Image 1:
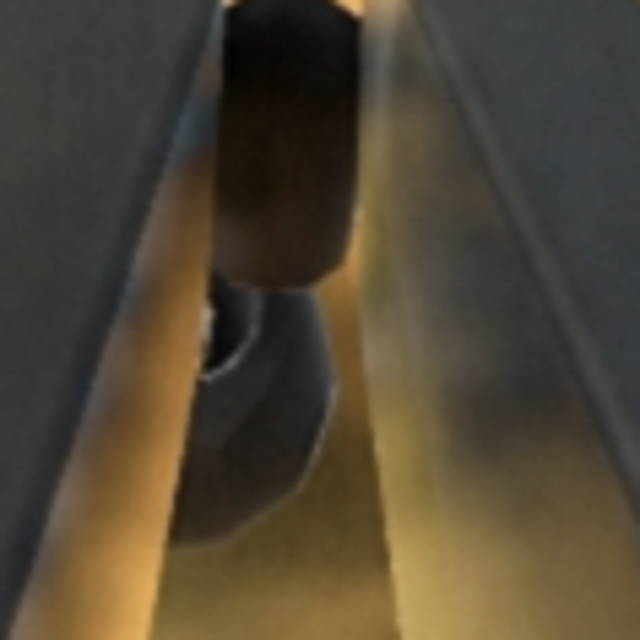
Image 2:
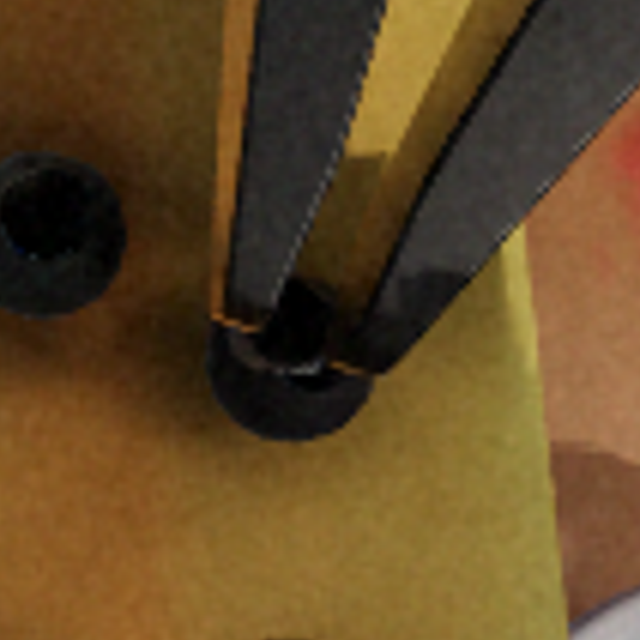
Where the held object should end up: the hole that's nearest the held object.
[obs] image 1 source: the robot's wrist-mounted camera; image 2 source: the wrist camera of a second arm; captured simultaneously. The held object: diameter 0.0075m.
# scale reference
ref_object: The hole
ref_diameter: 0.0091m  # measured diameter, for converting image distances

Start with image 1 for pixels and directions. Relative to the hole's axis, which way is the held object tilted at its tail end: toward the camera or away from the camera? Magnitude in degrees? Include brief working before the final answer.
If it were straight, the held object would be seen about 33° from end-on
It's seen about 44° from end-on
Its tail end leans 44 - 33 = 11° away from the camera, so its leading end points toward the camera
Answer: away, 11 deg

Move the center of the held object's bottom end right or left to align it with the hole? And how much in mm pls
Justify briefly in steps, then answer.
Leading end at (271, 237), hole at (163, 299)
Gap along the axis ≈ 3.7 mm
Pushed straight in, it lands at (267, 279)
Its miss has a component of 103.3 px right
Scale that way ≈ 20.5 px/mm
Offset = 103.3 / 20.5 = 5.0 mm
Answer: left, 5.0 mm

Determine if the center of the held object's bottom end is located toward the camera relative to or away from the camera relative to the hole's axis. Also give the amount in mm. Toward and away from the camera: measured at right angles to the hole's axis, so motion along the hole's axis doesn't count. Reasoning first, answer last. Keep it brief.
Image 1: leading end at (271, 237), hole at (163, 299)
Image 2: leading end at (265, 331), hole at (308, 344)
Let g be the gap along the axis, d the offset away from image 1's camera, and s the offset to the right in image 1
s ≈ 5.0 mm
In image 1 it looks 3.0 mm out along the axis: 0.52 g + 0.85 d - 0.04 s = 3.0
In image 2 it looks -2.5 mm out along the axis: 0.34 g - 0.8 d - 0.5 s = -2.5
Solving: g = 3.6 mm, d = 1.5 mm
Answer: away, 1.5 mm
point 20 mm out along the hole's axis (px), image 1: (167, 43)
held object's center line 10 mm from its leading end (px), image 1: (285, 81)
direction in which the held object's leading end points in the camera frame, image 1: [-0.01, 0.76, 0.65]
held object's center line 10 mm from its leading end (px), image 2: (284, 325)
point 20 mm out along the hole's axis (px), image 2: (375, 296)
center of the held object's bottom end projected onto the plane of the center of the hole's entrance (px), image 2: (256, 339)

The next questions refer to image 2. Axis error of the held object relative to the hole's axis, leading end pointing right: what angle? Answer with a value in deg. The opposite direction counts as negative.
4

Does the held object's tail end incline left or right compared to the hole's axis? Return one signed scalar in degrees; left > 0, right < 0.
4
